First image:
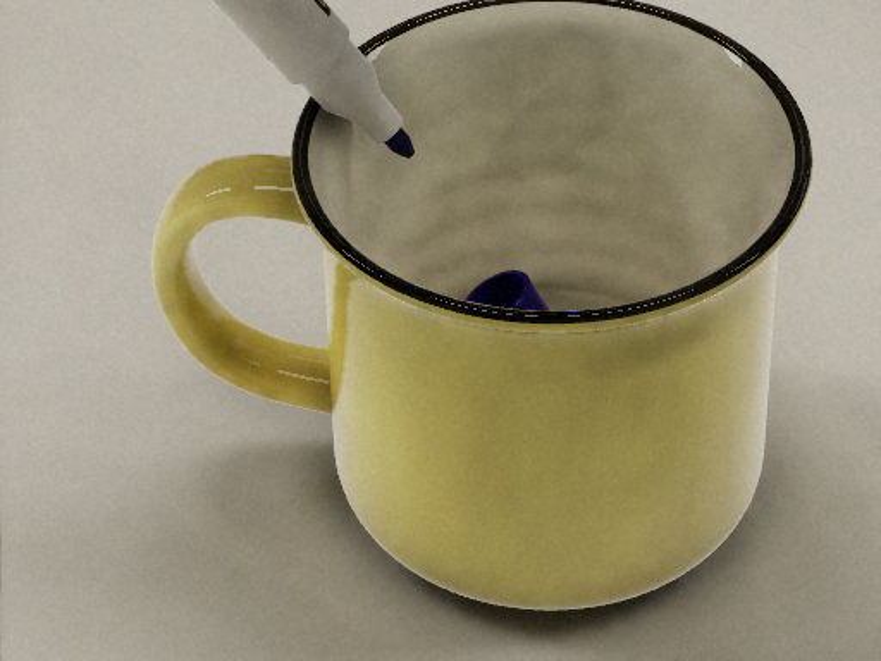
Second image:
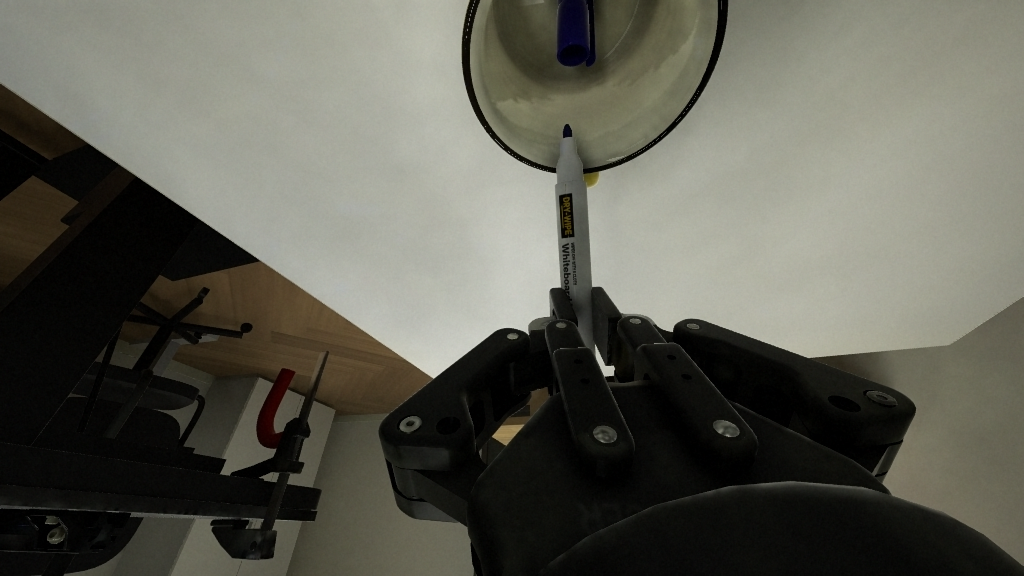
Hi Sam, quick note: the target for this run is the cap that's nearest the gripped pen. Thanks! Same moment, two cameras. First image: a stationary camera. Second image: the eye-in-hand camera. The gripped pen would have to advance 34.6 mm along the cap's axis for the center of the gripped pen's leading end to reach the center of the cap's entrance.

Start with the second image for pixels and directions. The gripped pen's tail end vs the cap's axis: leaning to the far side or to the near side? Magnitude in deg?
Far side, 8.1 deg
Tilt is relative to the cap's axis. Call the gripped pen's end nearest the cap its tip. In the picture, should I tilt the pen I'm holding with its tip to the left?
No
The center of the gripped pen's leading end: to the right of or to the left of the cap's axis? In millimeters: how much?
Left, 3 mm
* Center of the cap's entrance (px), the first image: (494, 296)
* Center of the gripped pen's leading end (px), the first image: (412, 156)
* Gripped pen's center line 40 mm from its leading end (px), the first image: (278, 12)
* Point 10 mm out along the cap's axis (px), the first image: (470, 259)
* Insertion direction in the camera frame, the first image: [0.49, 0.71, 0.50]
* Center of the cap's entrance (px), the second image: (573, 55)
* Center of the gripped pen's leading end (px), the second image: (566, 123)
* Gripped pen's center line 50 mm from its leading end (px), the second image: (573, 230)
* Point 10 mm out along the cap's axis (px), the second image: (573, 74)
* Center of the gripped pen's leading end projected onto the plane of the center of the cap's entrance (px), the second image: (566, 55)
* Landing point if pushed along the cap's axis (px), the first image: (498, 285)
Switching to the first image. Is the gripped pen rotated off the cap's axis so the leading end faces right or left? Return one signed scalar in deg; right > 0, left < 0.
8.4
